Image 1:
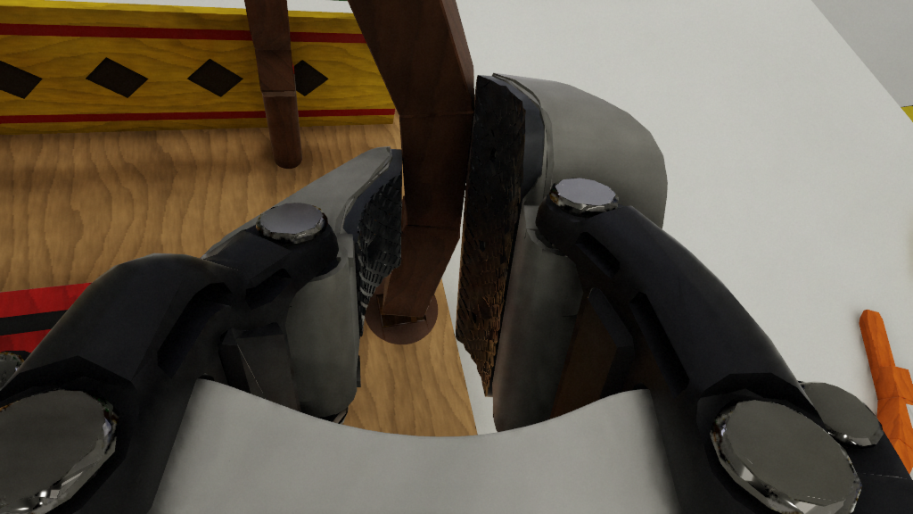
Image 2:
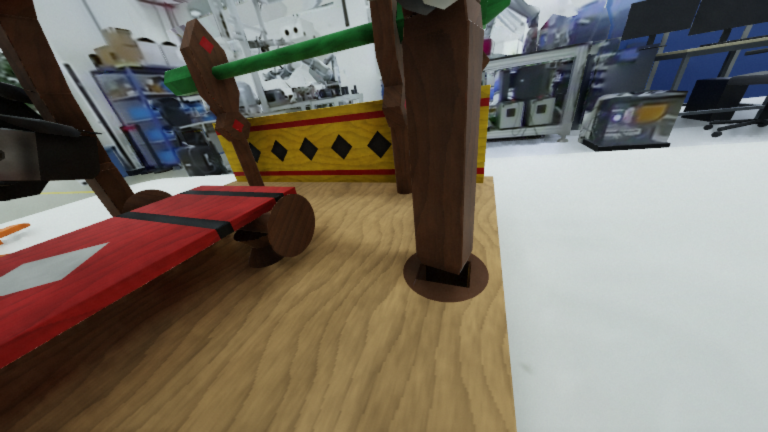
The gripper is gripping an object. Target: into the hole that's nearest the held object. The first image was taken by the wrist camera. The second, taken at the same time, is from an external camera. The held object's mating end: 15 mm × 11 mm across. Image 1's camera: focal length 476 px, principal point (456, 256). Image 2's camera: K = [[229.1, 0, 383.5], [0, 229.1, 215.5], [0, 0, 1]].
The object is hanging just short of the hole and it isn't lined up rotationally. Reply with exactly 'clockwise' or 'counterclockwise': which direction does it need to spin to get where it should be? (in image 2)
counterclockwise

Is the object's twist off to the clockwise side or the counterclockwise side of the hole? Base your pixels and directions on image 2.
clockwise

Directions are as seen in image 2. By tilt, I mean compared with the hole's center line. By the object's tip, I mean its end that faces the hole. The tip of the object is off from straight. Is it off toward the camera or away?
toward
